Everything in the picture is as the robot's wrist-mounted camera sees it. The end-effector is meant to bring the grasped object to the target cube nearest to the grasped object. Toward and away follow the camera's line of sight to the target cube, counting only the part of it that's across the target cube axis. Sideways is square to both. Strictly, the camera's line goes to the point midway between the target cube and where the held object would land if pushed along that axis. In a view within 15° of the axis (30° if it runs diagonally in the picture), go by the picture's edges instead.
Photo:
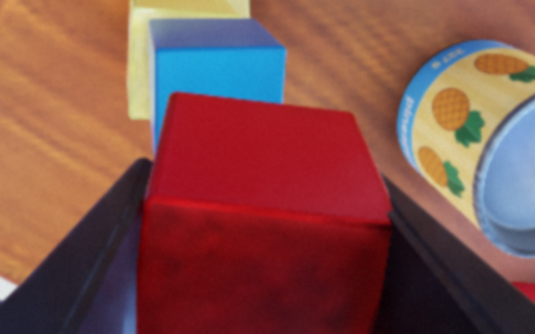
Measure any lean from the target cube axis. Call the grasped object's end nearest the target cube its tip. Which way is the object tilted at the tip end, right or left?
Right

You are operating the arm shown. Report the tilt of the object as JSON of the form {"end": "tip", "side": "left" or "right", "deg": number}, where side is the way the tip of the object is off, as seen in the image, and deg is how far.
{"end": "tip", "side": "right", "deg": 11.8}

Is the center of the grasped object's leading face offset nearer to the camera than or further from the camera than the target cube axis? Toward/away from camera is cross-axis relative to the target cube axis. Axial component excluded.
nearer

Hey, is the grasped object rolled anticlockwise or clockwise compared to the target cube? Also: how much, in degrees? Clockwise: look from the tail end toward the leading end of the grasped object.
clockwise, 6.0 degrees

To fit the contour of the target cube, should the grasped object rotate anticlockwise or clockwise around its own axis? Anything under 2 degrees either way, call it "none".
anticlockwise

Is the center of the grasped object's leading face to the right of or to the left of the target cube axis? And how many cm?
left, 0.05 cm

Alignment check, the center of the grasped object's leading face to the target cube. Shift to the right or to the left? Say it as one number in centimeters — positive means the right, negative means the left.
0.05

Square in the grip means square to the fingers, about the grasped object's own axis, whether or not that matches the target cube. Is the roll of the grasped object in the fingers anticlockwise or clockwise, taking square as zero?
clockwise
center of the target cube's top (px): (220, 110)
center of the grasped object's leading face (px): (249, 178)
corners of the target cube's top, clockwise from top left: (154, 48), (287, 45), (279, 165), (156, 173)
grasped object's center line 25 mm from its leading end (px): (255, 286)
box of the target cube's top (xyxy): [154, 45, 287, 173]
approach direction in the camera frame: [-0.19, -0.34, 0.92]
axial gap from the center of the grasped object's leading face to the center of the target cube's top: 3.36 cm
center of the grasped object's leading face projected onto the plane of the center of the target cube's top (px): (215, 105)
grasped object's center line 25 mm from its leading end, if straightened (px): (292, 271)
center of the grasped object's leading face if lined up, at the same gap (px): (255, 184)
